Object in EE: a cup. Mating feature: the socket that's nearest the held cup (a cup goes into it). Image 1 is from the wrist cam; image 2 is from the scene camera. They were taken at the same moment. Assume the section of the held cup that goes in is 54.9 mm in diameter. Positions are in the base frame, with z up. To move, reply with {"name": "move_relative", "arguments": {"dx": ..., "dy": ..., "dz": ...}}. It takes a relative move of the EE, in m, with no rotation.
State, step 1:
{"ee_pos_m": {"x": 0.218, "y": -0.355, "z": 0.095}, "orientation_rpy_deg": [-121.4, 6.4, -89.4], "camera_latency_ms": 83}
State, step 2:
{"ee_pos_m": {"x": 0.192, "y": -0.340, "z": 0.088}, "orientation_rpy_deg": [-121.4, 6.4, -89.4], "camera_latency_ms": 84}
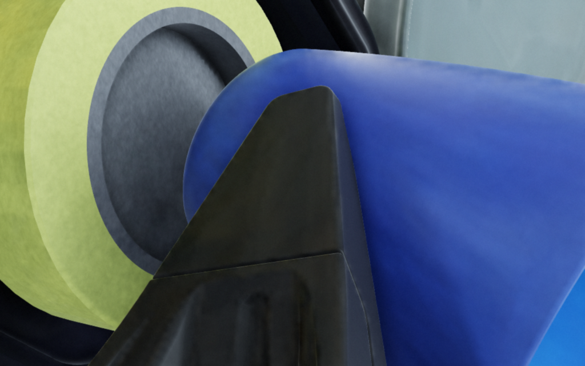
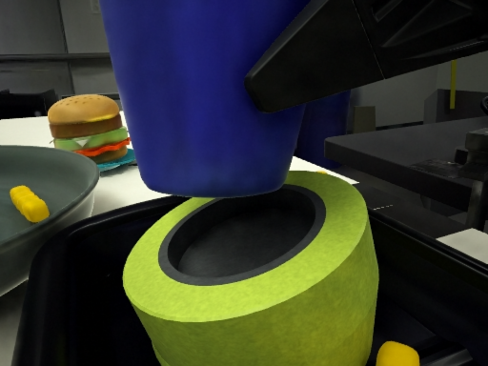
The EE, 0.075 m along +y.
{"name": "move_relative", "arguments": {"dx": 0.000, "dy": 0.075, "dz": 0.000}}
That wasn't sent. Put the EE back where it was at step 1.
{"name": "move_relative", "arguments": {"dx": 0.026, "dy": -0.015, "dz": 0.007}}
